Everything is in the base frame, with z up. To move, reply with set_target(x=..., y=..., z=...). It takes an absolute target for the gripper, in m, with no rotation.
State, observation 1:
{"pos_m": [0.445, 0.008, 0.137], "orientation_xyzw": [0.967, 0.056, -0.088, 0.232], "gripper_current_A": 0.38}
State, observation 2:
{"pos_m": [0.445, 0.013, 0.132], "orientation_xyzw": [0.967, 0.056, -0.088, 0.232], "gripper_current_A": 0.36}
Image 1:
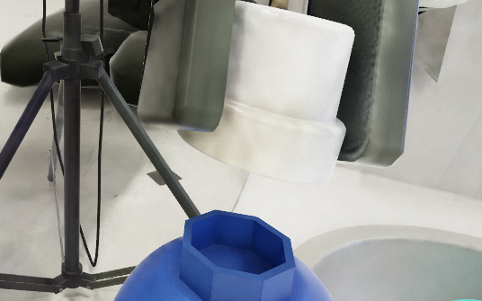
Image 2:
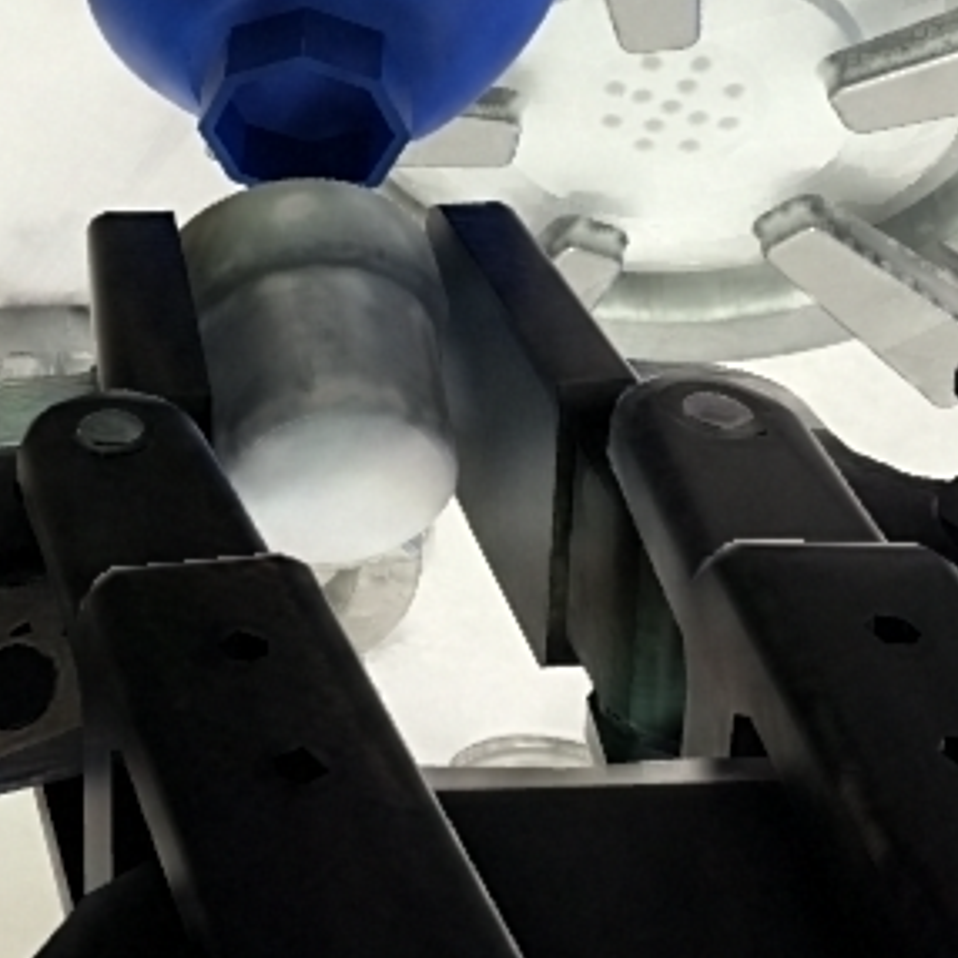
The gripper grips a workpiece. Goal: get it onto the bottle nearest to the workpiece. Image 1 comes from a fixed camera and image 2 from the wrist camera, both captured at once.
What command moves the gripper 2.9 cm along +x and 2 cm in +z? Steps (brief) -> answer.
Now at [0.445, 0.013, 0.132]
Move by [0.029, 0.000, 0.020]
x: 0.445 + 0.029 = 0.474
y: 0.013 + 0.000 = 0.013
z: 0.132 + 0.020 = 0.152
Answer: set_target(x=0.474, y=0.013, z=0.152)
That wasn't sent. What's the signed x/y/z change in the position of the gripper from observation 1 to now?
[0.000, 0.005, -0.005]
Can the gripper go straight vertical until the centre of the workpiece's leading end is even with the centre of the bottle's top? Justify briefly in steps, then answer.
Now at [0.445, 0.013, 0.132]
Move by [0.000, 0.000, -0.018]
x: 0.445 + 0.000 = 0.445
y: 0.013 + 0.000 = 0.013
z: 0.132 - 0.018 = 0.114
Answer: set_target(x=0.445, y=0.013, z=0.114)
